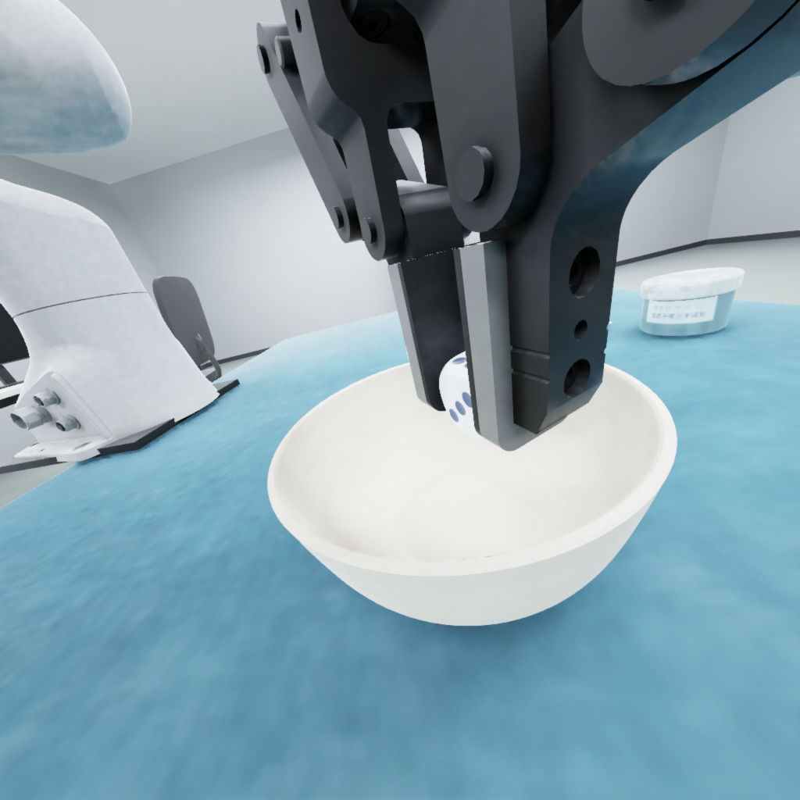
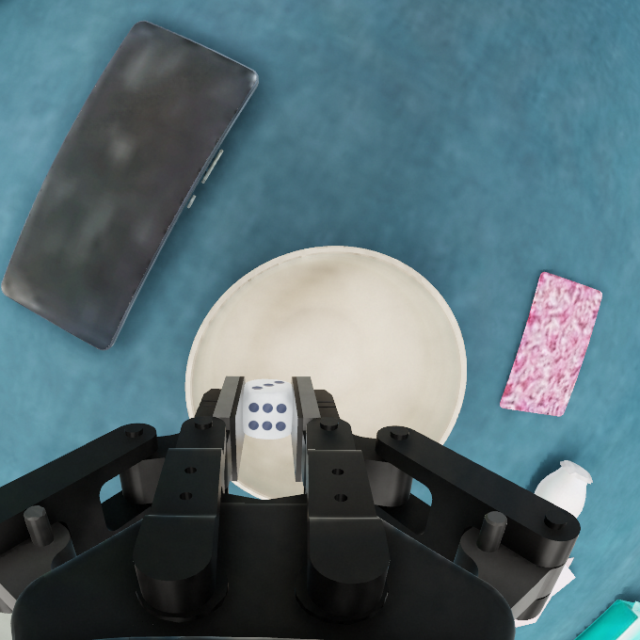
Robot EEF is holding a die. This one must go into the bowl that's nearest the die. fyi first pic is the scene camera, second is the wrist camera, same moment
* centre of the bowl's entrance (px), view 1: (440, 405)
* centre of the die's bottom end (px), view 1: (494, 421)
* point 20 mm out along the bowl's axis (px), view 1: (429, 349)
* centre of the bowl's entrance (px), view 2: (332, 395)
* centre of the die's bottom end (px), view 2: (267, 400)
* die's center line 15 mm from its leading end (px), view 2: (268, 414)
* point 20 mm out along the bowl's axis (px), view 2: (341, 417)
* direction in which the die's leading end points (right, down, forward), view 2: [-0.02, -0.19, 0.98]
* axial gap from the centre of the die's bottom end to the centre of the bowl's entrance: 4.0 mm
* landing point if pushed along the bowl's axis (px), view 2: (267, 396)
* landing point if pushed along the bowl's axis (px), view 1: (496, 434)
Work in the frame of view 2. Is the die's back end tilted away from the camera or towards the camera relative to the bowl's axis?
towards
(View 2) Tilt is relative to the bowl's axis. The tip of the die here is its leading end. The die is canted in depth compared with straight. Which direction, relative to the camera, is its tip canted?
Away from the camera
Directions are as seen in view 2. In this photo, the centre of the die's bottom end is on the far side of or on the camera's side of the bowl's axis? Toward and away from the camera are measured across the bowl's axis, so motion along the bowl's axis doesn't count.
camera's side
